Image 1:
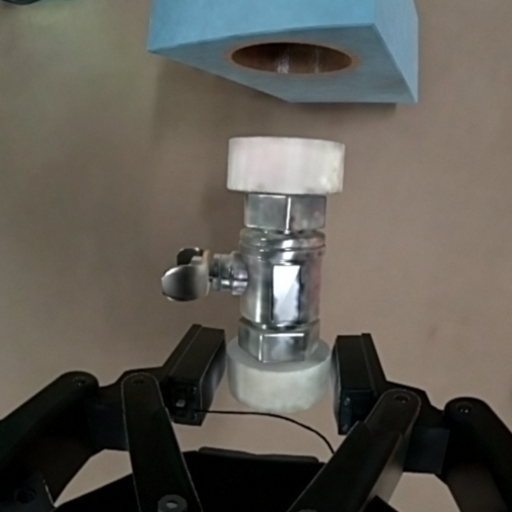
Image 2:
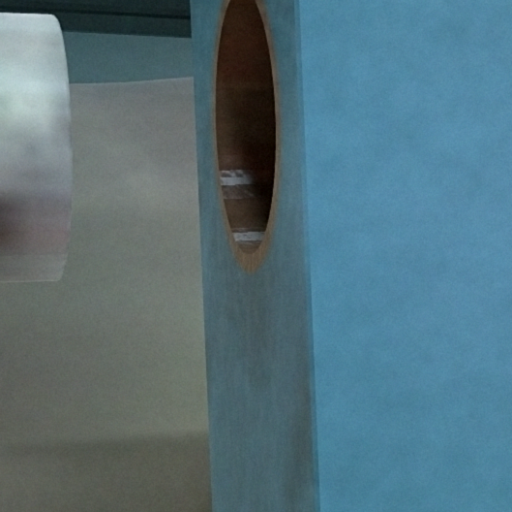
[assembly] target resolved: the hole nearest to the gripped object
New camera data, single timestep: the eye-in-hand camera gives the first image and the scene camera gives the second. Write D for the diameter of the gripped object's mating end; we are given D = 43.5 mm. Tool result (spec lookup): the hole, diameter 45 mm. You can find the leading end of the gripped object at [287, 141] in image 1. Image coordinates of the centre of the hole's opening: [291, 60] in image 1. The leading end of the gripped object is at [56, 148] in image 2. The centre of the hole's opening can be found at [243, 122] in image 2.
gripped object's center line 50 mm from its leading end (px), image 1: [281, 270]
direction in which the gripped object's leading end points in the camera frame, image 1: [0.05, -0.99, -0.14]
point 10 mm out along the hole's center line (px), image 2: [184, 123]
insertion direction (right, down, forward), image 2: [0.93, -0.05, 0.37]
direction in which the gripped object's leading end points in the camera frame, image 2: [0.93, -0.03, 0.37]
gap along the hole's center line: 31.0 mm
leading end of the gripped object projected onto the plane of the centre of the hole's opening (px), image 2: [241, 145]
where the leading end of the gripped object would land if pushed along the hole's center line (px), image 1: [290, 62]
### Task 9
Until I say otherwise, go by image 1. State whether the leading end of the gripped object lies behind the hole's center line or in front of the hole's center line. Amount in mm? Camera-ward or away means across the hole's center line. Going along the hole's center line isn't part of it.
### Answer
behind, 4.2 mm
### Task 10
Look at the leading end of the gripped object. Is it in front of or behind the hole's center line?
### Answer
behind
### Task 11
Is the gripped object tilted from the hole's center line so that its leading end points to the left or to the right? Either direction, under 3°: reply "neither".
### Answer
neither
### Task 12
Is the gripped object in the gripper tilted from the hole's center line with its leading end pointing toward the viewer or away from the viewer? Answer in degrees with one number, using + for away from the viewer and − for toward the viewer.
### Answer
1
